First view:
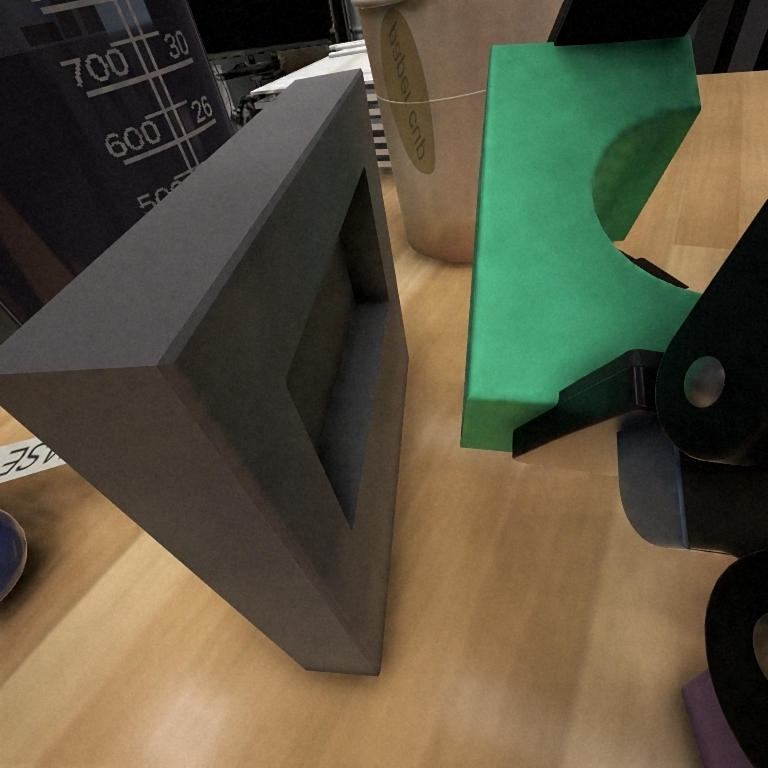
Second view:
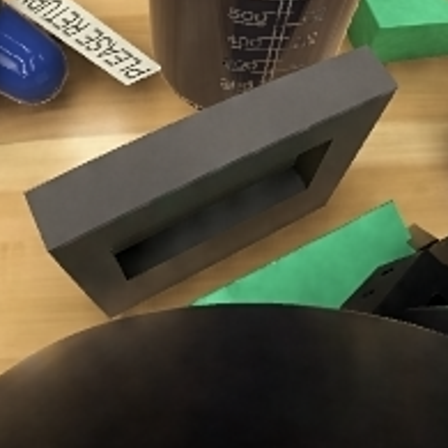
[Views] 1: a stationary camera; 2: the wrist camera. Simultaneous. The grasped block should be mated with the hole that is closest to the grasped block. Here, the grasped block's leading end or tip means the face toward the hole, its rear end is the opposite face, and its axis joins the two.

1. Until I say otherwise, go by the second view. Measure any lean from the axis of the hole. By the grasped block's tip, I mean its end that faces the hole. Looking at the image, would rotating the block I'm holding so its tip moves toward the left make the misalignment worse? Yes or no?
No
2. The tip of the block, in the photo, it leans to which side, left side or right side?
right
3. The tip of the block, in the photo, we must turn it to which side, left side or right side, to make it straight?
left
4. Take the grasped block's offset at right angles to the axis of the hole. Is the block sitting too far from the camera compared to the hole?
No
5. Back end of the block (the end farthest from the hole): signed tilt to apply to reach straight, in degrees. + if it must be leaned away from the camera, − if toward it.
-4°
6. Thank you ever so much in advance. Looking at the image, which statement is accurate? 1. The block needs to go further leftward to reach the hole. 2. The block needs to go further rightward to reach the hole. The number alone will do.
1
